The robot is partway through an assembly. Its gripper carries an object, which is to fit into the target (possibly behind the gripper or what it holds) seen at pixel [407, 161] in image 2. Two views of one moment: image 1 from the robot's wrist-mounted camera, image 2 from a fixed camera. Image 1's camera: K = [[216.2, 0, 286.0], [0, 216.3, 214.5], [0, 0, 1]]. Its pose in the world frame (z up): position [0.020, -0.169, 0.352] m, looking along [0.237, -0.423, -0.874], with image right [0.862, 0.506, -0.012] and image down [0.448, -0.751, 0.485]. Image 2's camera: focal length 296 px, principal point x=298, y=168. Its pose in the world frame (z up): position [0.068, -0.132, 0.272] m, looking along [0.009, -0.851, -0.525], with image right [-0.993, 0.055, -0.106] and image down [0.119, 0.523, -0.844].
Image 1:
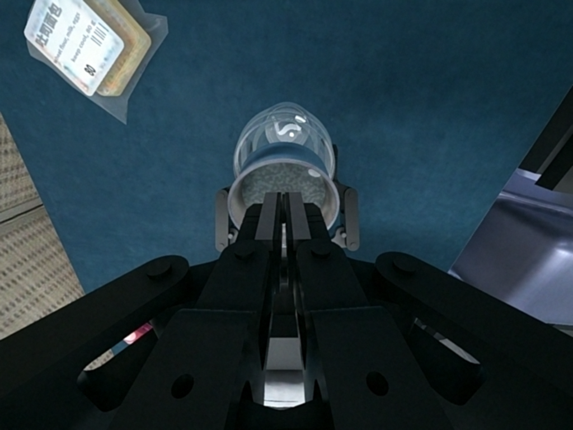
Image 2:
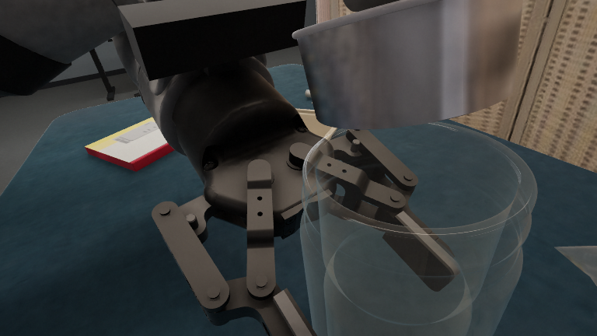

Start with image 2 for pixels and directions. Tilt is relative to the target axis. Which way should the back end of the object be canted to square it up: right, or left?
It should be canted right.
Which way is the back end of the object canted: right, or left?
It's canted left.
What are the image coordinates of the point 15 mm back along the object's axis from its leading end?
x=398, y=38
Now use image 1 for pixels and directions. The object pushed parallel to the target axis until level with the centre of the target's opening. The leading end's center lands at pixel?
x=284, y=174
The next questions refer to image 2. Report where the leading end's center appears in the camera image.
x=404, y=98
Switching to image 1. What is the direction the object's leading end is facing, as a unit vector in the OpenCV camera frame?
[-0.01, -0.65, 0.76]
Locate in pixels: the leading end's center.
x=283, y=185
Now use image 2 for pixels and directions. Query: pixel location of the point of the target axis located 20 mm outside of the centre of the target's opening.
x=414, y=94
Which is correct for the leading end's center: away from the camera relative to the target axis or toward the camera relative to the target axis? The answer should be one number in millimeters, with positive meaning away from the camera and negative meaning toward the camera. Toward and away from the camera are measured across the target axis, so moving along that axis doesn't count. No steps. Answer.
1
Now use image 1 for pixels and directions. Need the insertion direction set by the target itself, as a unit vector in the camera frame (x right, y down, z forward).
[0.01, -0.49, 0.87]
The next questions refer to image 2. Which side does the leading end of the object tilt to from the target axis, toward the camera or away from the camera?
toward
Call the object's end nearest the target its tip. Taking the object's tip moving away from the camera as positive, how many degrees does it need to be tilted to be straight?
6°
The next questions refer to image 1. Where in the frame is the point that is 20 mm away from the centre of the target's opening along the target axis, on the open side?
x=283, y=181
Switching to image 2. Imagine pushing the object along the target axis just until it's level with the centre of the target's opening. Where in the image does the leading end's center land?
x=399, y=158
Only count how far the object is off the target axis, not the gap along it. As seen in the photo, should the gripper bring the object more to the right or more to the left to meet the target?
It should bring it more to the right.
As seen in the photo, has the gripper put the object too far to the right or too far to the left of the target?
It has put it too far to the left.
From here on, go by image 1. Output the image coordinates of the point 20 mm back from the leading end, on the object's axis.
x=283, y=208
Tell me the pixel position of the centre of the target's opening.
x=283, y=169
